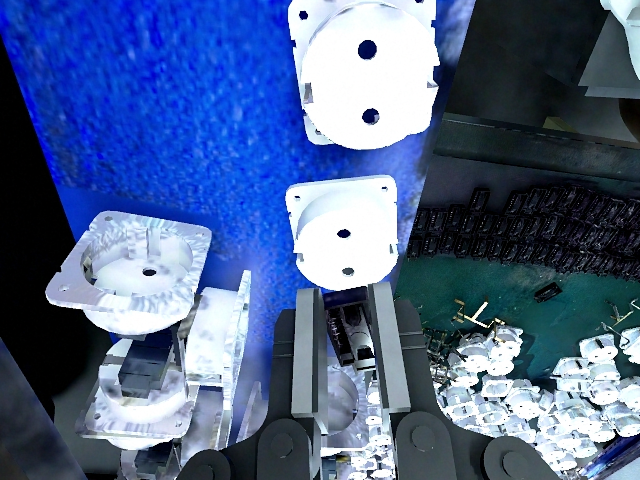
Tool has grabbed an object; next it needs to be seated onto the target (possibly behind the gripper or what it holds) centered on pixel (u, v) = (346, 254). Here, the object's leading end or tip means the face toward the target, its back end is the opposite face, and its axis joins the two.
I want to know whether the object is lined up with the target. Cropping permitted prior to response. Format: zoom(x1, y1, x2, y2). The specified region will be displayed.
zoom(220, 140, 470, 390)
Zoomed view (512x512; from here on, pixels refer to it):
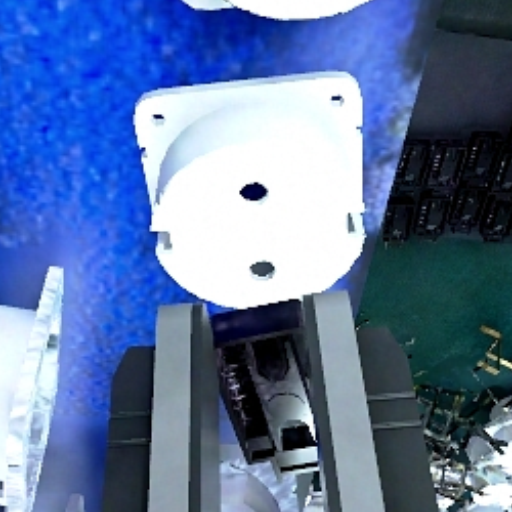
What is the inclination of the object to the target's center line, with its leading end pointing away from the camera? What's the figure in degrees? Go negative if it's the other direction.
5
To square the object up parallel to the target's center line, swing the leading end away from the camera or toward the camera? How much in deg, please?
toward, 5 deg
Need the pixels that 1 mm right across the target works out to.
5.2
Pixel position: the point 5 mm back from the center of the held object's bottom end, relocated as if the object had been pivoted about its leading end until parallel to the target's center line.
[279, 400]
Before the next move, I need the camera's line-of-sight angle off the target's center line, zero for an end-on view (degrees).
39 deg
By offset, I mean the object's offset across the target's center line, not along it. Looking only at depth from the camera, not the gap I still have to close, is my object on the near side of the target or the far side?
It's on the far side.
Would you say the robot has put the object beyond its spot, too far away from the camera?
Yes
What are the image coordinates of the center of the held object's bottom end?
[277, 377]
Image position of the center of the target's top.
[258, 234]
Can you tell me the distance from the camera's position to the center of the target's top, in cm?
15.6 cm
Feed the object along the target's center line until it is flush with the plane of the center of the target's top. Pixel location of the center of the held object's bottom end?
[269, 278]
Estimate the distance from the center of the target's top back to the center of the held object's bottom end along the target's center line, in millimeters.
25.9 mm
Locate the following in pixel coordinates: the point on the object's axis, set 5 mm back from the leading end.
[278, 398]
